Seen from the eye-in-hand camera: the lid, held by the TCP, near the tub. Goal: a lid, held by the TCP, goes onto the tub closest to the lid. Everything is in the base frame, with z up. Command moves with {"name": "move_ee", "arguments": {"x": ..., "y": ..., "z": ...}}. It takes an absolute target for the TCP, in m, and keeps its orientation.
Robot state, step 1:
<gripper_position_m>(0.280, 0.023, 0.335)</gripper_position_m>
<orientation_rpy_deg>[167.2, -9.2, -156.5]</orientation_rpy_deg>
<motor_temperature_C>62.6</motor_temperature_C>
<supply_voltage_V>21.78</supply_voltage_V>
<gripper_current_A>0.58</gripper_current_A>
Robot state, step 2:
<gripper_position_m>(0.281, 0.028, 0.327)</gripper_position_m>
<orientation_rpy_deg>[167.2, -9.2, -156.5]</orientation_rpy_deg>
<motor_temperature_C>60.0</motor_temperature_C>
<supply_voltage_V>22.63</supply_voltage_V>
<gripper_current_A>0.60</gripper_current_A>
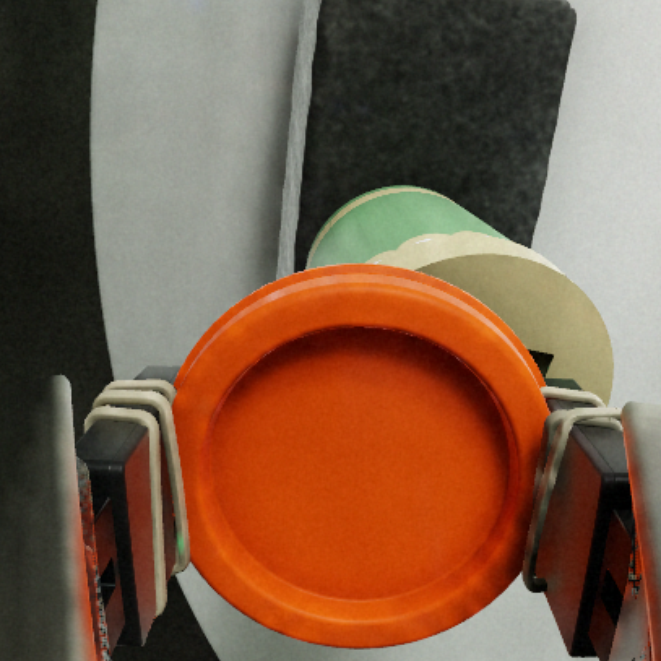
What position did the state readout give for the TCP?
(0.281, 0.028, 0.327)

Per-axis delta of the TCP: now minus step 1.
(0.001, 0.005, -0.008)

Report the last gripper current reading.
0.60 A
